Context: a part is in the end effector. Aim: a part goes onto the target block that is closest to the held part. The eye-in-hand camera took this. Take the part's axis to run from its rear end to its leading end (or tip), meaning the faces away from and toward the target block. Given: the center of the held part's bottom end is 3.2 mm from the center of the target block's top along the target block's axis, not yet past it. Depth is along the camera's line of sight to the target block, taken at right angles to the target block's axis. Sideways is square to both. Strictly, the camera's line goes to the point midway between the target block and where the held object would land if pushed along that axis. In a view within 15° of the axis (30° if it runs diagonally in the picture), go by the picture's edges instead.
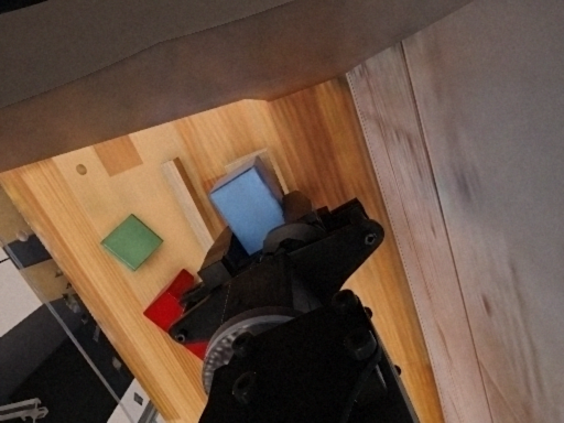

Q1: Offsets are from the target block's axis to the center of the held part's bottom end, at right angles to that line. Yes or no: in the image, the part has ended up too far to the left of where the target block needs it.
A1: No

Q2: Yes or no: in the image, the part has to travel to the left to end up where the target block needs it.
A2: Yes

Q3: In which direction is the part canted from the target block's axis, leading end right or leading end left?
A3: left

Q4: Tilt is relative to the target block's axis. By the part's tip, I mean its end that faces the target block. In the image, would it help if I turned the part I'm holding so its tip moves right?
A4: Yes

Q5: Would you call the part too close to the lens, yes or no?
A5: No

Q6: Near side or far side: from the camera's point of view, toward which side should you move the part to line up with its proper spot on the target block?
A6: Near side

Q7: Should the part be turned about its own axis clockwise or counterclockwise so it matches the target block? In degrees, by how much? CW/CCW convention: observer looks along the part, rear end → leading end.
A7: 9° clockwise

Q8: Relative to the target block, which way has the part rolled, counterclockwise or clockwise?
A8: counterclockwise

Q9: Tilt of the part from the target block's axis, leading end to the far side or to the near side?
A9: far side
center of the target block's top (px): x=264, y=202
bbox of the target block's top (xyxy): [223, 148, 303, 250]
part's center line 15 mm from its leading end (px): x=262, y=216
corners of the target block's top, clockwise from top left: x=223, y=166, x=266, y=148, x=303, y=236, x=262, y=250
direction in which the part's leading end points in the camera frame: [0.01, -0.30, 0.95]
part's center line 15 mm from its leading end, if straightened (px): x=260, y=217
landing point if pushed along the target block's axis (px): x=264, y=207
